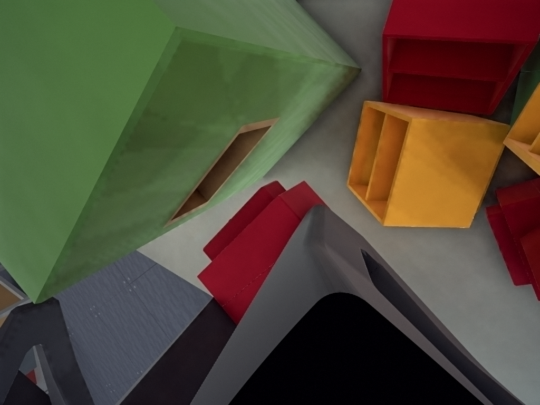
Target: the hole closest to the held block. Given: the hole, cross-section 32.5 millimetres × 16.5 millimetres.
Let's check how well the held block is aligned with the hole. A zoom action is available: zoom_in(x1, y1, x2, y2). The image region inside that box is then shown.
zoom_in(70, 40, 310, 280)
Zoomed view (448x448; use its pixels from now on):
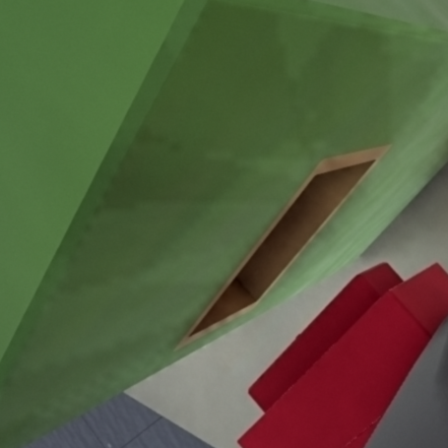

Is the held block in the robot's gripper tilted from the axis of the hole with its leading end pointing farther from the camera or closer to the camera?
farther

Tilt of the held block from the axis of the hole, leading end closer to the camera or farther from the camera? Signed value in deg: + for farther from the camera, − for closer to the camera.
+2

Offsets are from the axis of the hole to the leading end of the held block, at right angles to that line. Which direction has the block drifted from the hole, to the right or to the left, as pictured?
It has drifted to the left.

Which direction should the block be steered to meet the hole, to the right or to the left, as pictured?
It should be steered to the right.

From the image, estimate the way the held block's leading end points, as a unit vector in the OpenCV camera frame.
[-0.66, -0.74, 0.10]

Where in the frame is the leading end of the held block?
[313, 327]

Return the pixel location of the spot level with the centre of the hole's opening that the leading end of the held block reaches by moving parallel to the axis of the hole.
[255, 262]

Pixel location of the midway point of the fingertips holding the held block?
[396, 427]

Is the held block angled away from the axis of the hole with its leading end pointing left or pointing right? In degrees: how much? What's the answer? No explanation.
right, 1°

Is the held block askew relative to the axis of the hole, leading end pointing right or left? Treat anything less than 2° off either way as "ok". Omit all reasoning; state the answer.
ok

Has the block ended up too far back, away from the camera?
No

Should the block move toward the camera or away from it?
away

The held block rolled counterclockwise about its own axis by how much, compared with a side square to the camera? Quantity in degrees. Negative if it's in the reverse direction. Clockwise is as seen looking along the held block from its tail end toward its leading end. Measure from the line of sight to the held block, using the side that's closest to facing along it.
+35

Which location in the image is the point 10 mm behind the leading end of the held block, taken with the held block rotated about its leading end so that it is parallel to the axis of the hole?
[364, 384]

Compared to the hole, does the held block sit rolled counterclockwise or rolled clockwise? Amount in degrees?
clockwise, 3°

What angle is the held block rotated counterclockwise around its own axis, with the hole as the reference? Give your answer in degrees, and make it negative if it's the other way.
-3

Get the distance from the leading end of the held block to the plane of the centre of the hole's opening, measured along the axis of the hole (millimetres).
11.4 mm

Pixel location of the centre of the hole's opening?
[280, 250]

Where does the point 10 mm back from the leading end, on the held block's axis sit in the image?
[363, 385]
